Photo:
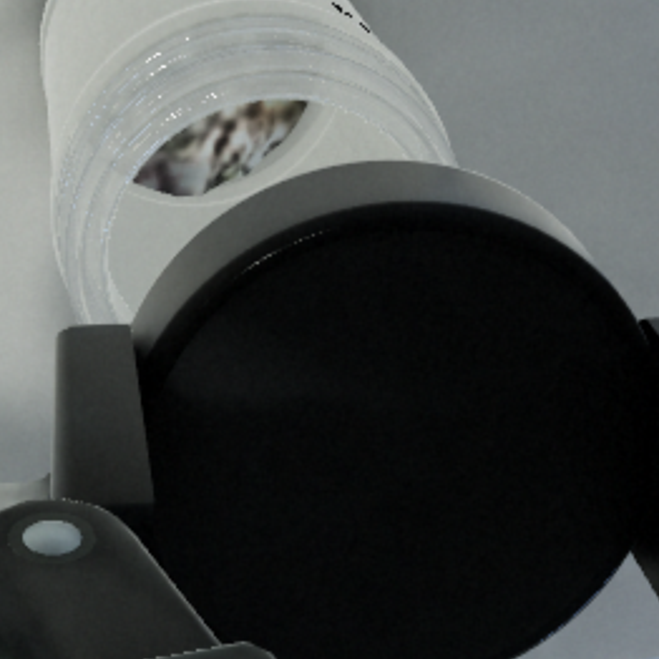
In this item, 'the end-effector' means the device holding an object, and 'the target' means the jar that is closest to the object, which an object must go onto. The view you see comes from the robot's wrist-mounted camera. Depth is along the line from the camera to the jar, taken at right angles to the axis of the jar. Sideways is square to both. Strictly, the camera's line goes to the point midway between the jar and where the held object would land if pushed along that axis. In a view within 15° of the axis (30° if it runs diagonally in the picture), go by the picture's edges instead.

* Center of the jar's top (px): [274, 265]
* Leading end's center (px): [369, 407]
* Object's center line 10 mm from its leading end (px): [388, 453]
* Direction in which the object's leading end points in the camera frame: [-0.05, -0.42, 0.91]
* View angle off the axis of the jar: 22°
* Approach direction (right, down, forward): [-0.06, -0.42, 0.90]
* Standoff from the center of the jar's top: 28.5 mm
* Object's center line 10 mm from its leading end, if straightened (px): [389, 454]
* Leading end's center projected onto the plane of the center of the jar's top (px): [322, 297]
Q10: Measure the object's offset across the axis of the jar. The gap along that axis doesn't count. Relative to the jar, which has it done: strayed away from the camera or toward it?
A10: away
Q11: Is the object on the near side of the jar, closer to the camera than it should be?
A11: No
